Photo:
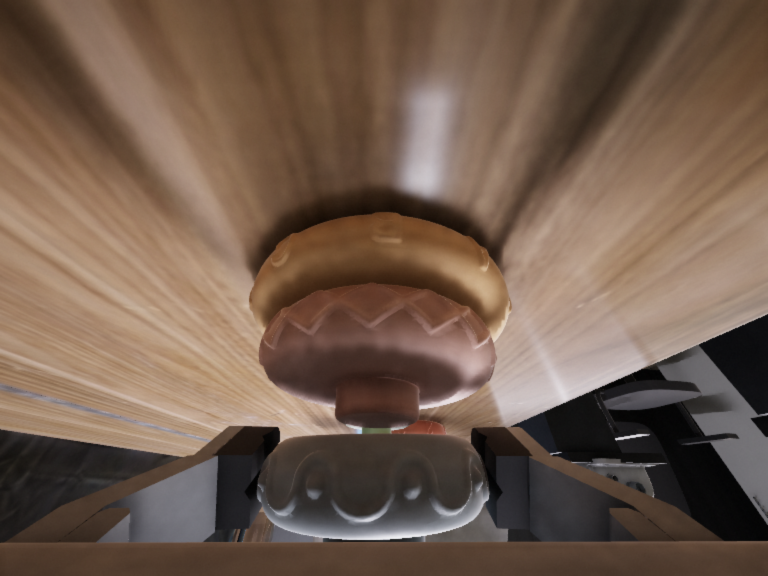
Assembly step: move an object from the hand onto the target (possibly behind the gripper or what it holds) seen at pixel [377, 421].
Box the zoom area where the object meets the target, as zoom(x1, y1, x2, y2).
zoom(230, 270, 530, 570)
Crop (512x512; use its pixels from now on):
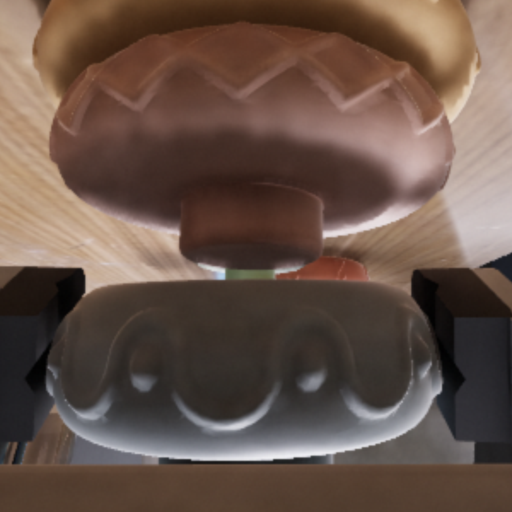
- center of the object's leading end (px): (247, 286)
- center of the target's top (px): (250, 258)
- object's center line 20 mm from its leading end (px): (246, 438)
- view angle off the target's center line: 80°
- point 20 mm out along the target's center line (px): (246, 410)
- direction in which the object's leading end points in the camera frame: [-0.01, -0.83, 0.55]
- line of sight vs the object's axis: 88°
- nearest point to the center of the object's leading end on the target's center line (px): (250, 282)
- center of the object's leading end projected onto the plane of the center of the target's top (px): (248, 263)
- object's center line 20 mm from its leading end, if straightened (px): (243, 440)
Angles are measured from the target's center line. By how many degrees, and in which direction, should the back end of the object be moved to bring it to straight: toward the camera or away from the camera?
5°, toward the camera
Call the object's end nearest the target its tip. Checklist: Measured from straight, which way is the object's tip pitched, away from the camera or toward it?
The tip is pitched 5° toward the camera.
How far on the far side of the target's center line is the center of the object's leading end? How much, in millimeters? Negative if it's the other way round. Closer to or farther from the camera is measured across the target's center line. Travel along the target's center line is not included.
5
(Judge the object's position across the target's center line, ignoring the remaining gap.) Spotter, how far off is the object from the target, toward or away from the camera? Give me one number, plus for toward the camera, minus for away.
-5 mm
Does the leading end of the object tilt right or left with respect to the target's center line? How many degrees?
left, 1°
